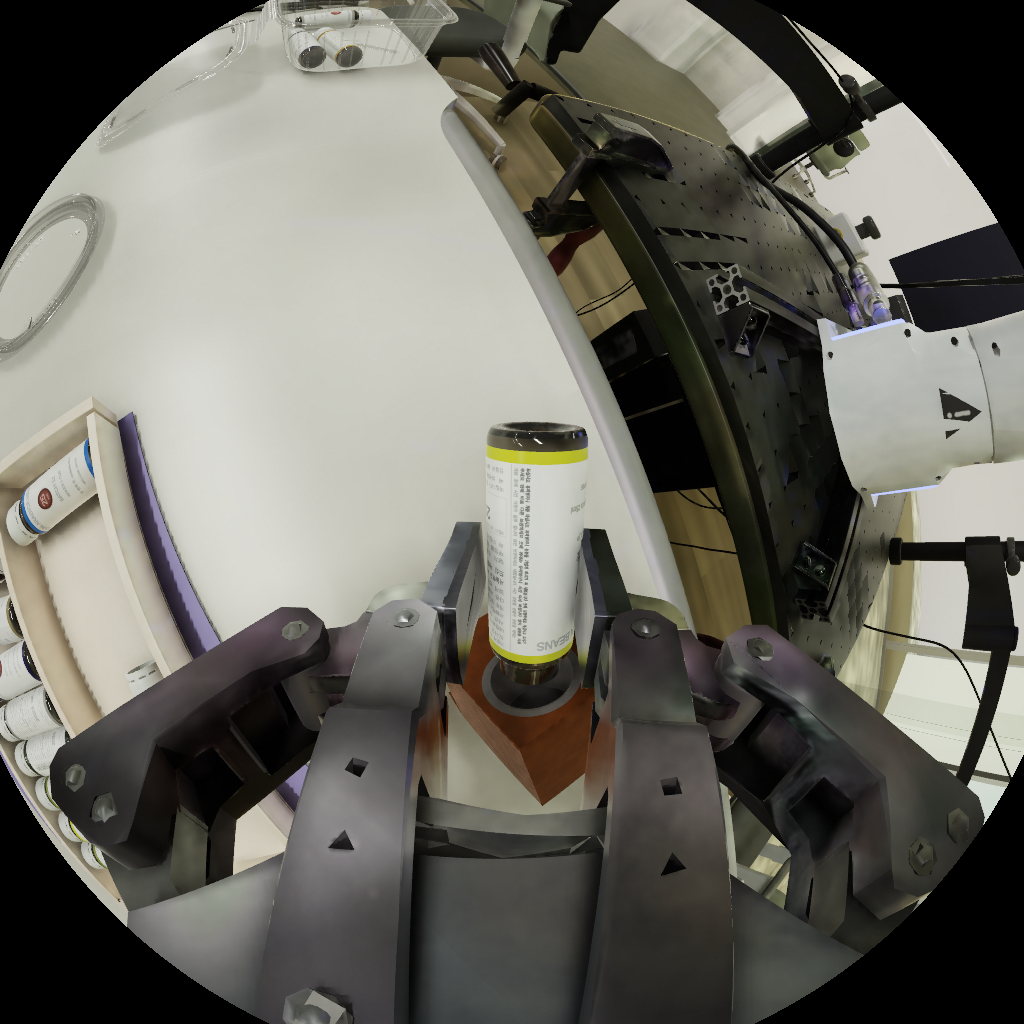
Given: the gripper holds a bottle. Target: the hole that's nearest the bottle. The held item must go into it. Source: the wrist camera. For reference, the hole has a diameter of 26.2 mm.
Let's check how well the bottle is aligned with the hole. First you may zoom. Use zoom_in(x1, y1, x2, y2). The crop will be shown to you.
zoom_in(260, 310, 710, 760)
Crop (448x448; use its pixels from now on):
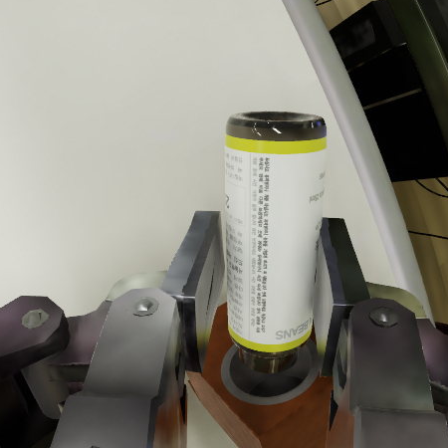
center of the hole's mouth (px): [270, 363]
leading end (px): [268, 352]
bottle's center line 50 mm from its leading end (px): [274, 196]
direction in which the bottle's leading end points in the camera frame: [-0.01, 0.95, 0.33]
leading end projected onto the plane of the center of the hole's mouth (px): [271, 363]
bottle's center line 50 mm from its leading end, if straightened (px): [233, 210]

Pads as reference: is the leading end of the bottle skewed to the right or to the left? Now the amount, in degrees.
right, 1°

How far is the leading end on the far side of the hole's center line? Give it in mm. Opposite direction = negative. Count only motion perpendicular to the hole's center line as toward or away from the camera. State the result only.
0

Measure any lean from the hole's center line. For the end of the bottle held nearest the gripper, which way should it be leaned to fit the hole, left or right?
left

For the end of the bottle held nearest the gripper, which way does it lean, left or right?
right

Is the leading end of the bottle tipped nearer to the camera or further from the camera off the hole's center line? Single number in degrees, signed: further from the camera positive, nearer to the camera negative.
-6

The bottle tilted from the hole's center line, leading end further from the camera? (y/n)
no

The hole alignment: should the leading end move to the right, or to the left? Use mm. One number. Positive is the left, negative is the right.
0
